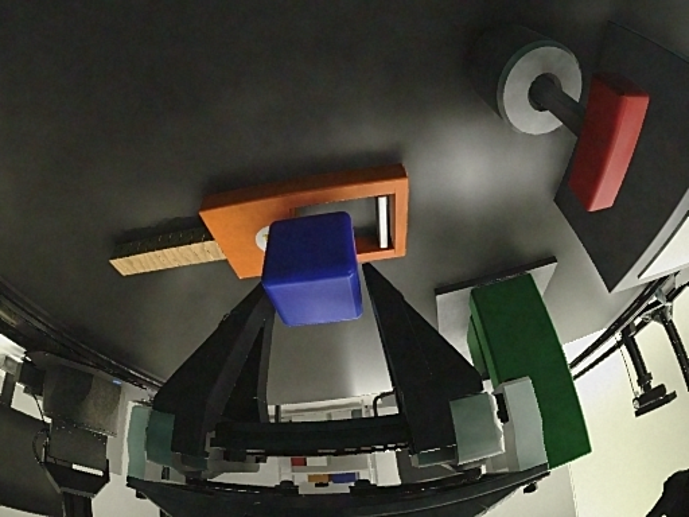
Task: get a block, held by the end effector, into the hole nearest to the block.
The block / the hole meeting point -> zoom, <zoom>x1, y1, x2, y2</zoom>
<zoom>120, 90, 430, 400</zoom>
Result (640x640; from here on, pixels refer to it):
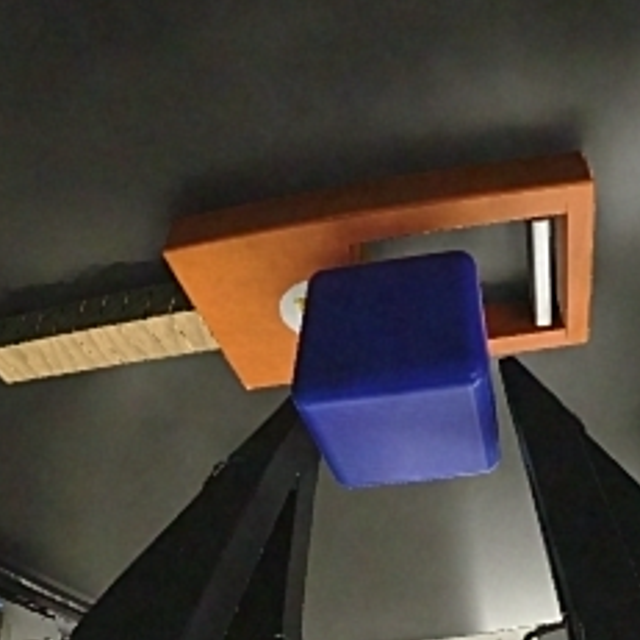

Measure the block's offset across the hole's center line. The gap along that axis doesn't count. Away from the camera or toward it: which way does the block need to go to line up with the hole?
away

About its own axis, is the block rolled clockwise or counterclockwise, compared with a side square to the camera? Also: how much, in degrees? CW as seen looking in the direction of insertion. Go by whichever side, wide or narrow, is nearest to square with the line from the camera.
counterclockwise, 11 deg

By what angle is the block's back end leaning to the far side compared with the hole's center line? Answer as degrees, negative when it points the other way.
-4

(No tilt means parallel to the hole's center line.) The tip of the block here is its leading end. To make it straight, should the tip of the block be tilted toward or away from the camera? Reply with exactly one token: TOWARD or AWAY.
TOWARD

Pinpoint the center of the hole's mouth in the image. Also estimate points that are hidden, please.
(466, 290)

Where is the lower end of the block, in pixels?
(402, 311)

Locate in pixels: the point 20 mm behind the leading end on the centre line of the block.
(402, 369)

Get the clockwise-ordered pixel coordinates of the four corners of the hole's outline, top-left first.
(347, 245), (566, 213), (566, 328), (384, 353)

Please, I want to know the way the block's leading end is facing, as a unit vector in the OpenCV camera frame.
[-0.06, -0.73, 0.68]

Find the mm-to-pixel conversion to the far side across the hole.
2.5

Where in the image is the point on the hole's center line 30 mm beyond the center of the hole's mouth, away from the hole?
(477, 379)

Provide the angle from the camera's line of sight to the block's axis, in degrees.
44 deg

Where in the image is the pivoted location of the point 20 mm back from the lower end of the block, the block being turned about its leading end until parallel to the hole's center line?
(404, 373)

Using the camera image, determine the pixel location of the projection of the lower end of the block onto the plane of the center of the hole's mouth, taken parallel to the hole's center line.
(402, 286)
